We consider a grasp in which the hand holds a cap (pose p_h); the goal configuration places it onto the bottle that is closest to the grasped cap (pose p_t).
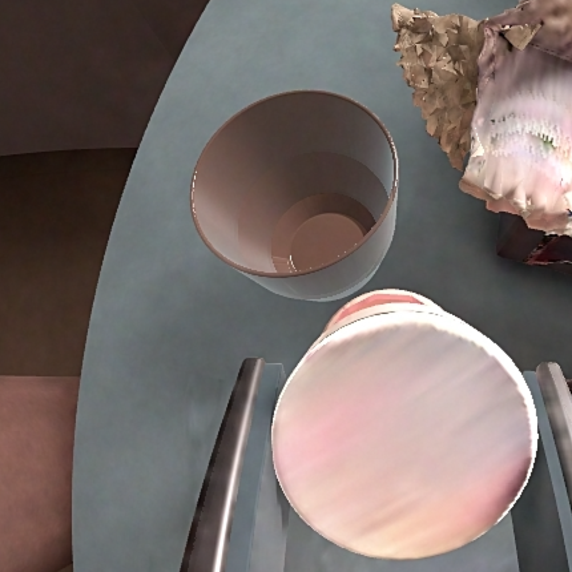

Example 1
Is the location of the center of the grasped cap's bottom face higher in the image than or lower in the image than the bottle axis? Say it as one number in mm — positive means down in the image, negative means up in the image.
11.2
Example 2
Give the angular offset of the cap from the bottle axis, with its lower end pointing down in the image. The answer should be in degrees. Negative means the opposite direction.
-16
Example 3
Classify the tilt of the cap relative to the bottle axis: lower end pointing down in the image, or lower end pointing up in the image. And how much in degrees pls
up, 16°
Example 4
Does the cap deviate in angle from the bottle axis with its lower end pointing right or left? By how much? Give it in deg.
left, 3°
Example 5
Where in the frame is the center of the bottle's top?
(390, 360)
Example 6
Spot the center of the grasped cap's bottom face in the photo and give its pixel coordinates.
(400, 412)
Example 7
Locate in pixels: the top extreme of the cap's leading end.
(401, 301)
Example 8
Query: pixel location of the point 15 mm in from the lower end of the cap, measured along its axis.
(405, 444)
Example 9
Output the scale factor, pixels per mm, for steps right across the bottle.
3.9
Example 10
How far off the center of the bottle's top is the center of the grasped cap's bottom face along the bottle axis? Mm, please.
Unclear from nearly end-on: roughly 28 to 40 mm. A look from the side would help.
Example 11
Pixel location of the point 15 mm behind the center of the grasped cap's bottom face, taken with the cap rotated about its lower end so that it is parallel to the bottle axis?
(401, 418)
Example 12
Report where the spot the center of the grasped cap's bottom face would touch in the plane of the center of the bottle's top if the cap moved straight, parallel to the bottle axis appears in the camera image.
(398, 404)
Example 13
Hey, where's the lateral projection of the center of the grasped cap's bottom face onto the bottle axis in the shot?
(388, 352)
